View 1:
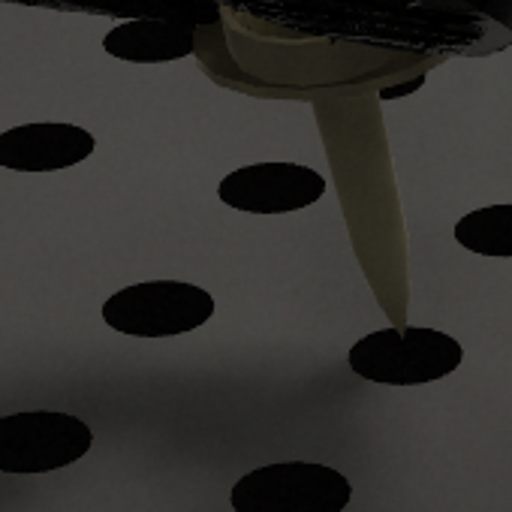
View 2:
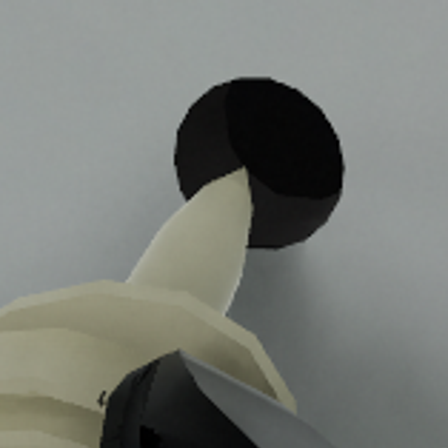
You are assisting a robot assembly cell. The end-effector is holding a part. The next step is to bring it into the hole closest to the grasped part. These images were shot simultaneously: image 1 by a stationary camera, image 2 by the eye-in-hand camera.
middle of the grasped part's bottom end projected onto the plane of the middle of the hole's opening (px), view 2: (251, 160)
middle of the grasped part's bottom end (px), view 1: (403, 340)
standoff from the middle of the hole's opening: 0.0014 m
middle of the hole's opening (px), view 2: (258, 163)
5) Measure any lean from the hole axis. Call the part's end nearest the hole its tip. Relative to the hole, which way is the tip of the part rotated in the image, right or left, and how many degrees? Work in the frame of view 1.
Right, 9 degrees
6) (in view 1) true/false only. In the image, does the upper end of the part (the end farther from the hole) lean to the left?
true
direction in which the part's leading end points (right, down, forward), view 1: [0.15, 0.75, 0.64]
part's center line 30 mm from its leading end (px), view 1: (336, 64)
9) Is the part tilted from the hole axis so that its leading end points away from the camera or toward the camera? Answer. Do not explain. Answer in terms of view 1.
away
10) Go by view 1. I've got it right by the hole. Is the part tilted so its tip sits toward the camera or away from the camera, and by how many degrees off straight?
Tip away from the camera, 7°
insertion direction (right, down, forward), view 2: [0.33, -0.08, 0.94]
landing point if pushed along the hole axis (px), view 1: (404, 353)
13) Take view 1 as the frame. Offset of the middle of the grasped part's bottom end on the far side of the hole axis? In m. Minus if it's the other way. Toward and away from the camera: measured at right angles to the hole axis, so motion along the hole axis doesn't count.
0.0004
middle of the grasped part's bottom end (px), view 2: (245, 166)
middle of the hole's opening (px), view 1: (405, 355)
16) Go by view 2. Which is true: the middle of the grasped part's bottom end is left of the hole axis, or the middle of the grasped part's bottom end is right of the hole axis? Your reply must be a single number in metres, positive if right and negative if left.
-0.0004
